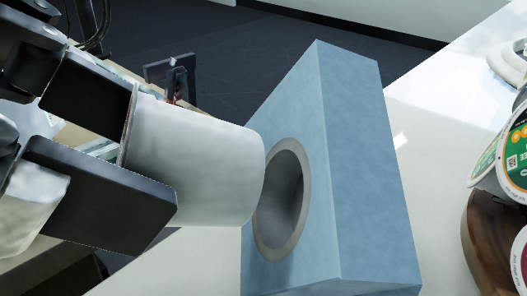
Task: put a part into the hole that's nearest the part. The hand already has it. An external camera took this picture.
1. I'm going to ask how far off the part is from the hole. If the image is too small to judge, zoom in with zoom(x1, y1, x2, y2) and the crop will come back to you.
zoom(90, 0, 380, 290)
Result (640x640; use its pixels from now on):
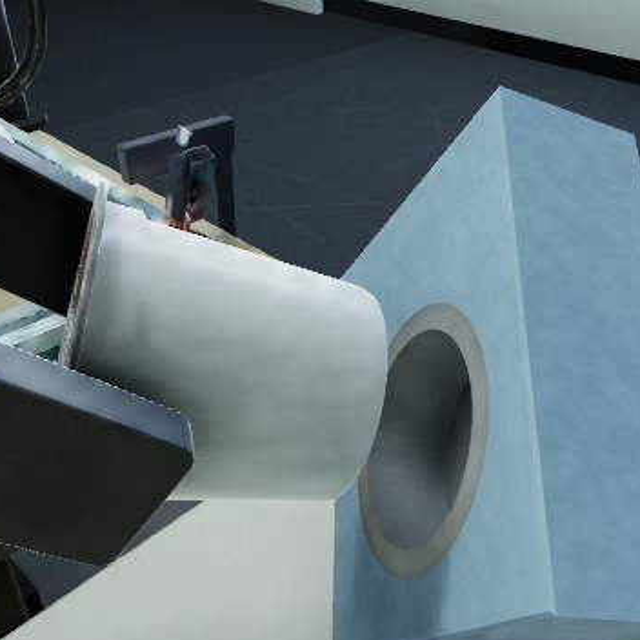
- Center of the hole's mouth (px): [413, 436]
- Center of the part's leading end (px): [345, 393]
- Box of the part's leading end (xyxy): [307, 289, 391, 501]
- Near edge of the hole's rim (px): [469, 448]
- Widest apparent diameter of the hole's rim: 223 px
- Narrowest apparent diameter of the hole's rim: 100 px
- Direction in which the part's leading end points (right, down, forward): [0.91, 0.19, 0.38]
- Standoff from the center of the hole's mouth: 15.7 mm
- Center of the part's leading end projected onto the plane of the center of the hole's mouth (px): [427, 408]
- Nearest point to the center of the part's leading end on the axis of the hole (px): [332, 424]

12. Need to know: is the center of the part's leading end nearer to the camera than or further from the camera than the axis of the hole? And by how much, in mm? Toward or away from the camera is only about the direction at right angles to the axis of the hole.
Nearer, 3.5 mm

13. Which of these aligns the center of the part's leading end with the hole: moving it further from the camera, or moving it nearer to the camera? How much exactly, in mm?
Further, 3.5 mm

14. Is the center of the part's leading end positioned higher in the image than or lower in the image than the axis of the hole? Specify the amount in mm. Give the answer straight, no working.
Higher, 5.4 mm

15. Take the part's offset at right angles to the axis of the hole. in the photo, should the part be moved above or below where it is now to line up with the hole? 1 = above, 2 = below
2

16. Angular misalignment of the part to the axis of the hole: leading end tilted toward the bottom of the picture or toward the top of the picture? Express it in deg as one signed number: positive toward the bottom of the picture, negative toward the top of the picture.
0
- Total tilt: 1°
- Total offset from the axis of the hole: 6.5 mm
